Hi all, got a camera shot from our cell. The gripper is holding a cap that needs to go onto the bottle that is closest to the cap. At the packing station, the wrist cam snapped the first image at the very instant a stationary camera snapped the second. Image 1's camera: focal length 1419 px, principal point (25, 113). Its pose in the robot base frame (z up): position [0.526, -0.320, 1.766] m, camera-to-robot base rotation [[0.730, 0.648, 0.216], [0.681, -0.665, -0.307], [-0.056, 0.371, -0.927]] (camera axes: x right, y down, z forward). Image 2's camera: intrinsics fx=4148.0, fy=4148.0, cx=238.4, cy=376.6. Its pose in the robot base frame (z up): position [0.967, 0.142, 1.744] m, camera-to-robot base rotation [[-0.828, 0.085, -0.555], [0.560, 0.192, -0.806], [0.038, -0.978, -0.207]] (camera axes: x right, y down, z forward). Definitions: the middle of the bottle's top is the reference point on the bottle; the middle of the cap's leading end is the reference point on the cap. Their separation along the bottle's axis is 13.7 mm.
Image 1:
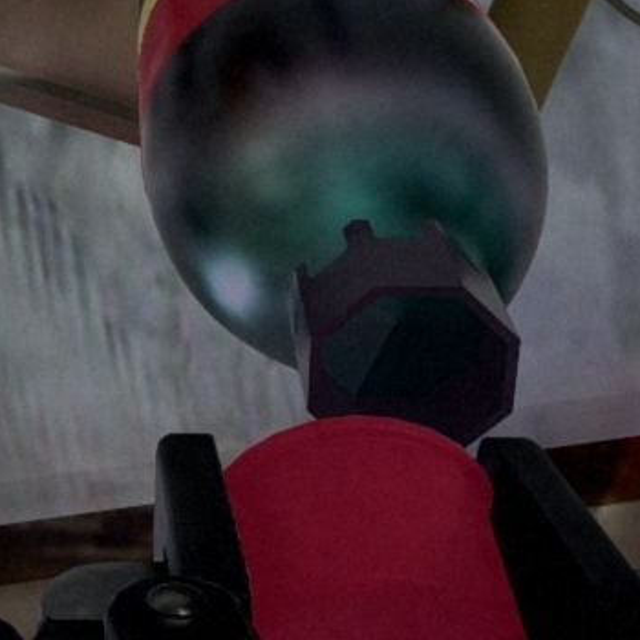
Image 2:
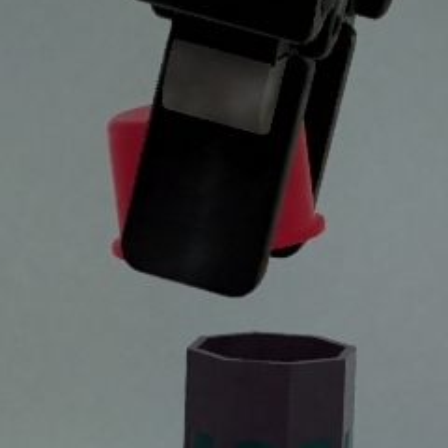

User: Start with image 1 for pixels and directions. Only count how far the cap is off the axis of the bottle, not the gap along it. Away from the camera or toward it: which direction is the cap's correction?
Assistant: Toward the camera.
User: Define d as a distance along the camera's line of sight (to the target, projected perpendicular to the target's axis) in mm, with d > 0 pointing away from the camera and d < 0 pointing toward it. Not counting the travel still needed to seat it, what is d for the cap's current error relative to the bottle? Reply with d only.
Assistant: 7.3
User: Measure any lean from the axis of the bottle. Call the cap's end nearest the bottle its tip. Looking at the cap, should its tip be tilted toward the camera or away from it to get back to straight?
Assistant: away
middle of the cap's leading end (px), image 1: (346, 522)
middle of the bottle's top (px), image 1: (411, 376)
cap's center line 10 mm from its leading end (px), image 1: (361, 594)
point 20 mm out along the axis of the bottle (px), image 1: (448, 479)
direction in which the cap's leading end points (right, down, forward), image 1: [0.04, -0.51, 0.86]
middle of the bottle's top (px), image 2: (272, 346)
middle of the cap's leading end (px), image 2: (219, 242)
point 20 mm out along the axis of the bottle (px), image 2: (277, 215)
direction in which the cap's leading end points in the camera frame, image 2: [0.12, 0.98, 0.19]
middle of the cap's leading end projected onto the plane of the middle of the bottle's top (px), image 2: (216, 330)
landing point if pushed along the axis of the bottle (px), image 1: (329, 450)
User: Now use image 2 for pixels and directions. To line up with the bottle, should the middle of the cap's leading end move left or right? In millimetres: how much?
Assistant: 8.6 mm right
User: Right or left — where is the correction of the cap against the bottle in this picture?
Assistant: Right
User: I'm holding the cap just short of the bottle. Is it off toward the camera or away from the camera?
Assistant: It's off away from the camera.
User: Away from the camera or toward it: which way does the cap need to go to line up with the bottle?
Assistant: toward
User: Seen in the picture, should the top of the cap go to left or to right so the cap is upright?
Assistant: right
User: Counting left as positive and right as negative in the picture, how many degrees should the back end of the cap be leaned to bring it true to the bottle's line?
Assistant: -9°
